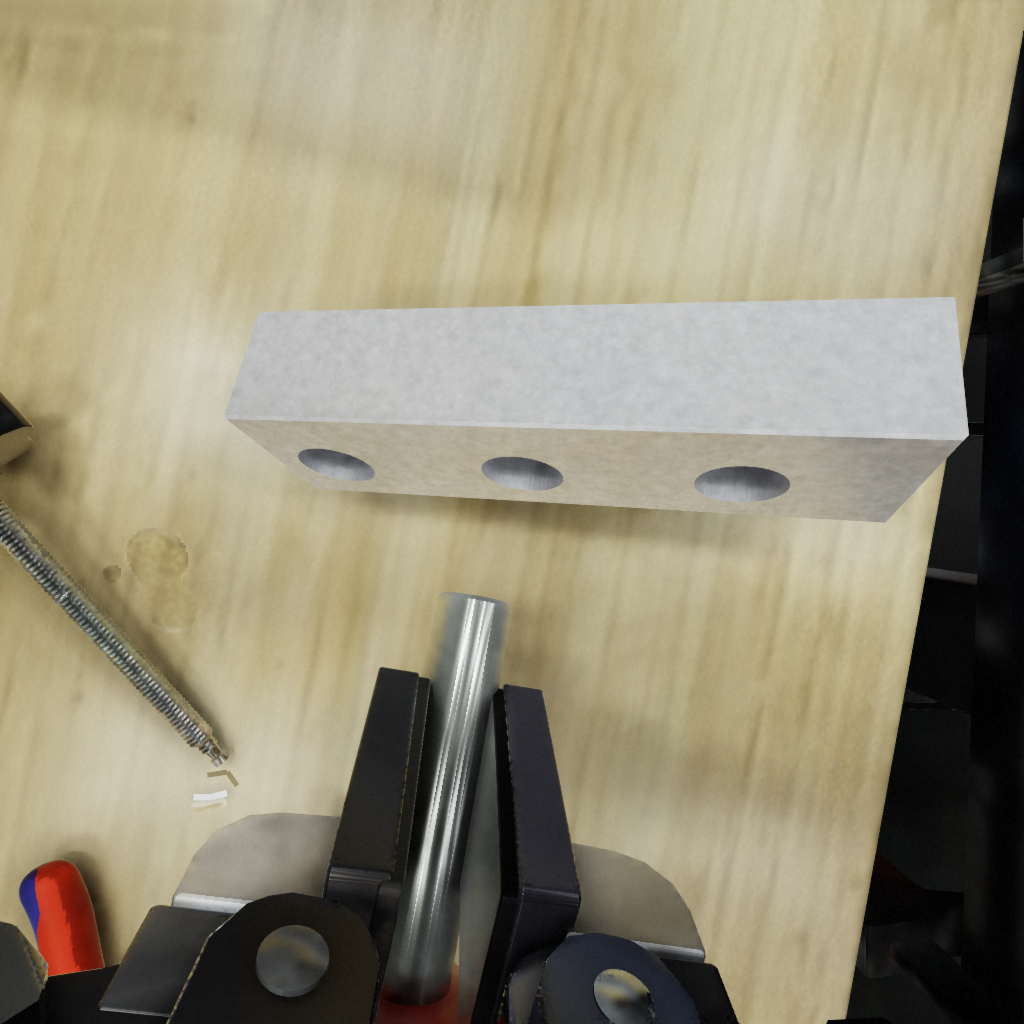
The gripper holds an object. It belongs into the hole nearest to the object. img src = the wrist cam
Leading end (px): [474, 598]
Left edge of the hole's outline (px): [481, 467]
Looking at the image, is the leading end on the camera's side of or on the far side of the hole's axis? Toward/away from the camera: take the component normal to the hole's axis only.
Camera's side
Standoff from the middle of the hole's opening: 24.5 mm
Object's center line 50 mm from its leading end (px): [405, 990]
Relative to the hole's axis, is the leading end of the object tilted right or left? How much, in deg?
Right, 1°
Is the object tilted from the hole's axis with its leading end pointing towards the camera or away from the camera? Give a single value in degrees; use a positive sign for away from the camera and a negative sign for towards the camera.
-6
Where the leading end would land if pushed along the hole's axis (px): [500, 445]
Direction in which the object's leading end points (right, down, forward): [0.16, -0.96, 0.22]
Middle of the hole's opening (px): [522, 474]
